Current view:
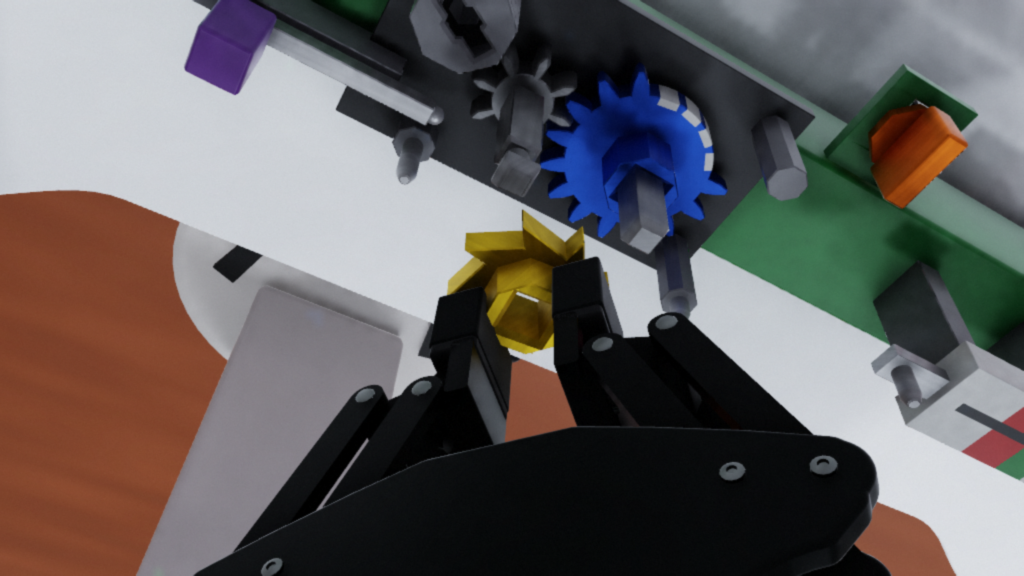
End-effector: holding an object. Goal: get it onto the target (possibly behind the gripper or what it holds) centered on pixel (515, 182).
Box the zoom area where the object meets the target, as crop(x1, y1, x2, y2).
crop(410, 120, 650, 360)
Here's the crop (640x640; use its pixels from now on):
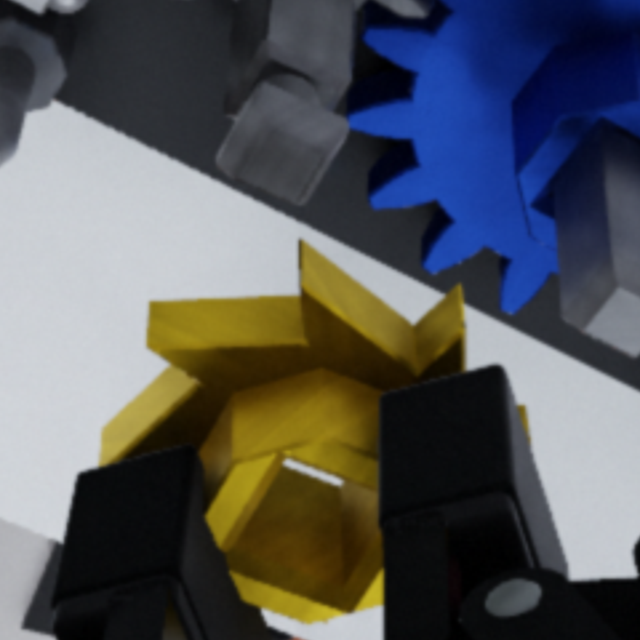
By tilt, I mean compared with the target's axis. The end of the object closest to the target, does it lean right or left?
It leans left.
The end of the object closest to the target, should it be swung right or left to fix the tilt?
It should be swung right.
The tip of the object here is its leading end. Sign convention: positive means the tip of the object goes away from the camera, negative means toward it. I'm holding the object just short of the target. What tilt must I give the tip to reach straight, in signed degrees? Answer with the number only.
-2
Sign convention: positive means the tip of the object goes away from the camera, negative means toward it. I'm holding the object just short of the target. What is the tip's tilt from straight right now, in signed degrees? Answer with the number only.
2
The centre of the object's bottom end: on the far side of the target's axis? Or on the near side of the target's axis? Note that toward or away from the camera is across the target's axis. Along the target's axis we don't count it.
Far side
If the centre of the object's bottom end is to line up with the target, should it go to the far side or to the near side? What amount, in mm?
Near side, 9.1 mm
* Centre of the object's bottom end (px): (313, 414)
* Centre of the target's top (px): (280, 166)
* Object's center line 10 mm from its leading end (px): (315, 499)
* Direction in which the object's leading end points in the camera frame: [0.00, -0.61, 0.79]
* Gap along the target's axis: 19.3 mm
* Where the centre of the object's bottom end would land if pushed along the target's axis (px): (322, 265)
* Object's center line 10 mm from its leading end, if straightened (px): (307, 501)
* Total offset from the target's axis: 9.9 mm
